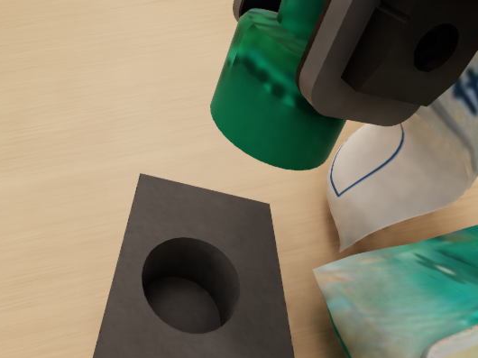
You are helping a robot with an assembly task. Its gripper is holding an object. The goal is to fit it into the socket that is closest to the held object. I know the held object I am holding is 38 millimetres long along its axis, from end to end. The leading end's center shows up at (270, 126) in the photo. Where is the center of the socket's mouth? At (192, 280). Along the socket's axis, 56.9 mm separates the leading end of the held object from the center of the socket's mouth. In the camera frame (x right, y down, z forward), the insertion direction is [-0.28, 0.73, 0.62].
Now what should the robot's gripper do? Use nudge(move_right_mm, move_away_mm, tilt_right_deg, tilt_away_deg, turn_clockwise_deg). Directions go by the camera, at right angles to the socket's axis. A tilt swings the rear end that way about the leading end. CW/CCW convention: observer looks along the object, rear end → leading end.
nudge(-3.8, -1.7, 0, 0, 0)

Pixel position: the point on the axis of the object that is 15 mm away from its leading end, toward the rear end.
(296, 63)

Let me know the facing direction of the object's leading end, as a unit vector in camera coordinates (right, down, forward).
[-0.27, 0.73, 0.62]

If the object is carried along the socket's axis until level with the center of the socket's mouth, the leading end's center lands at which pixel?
(205, 281)

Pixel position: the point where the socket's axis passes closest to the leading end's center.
(254, 123)
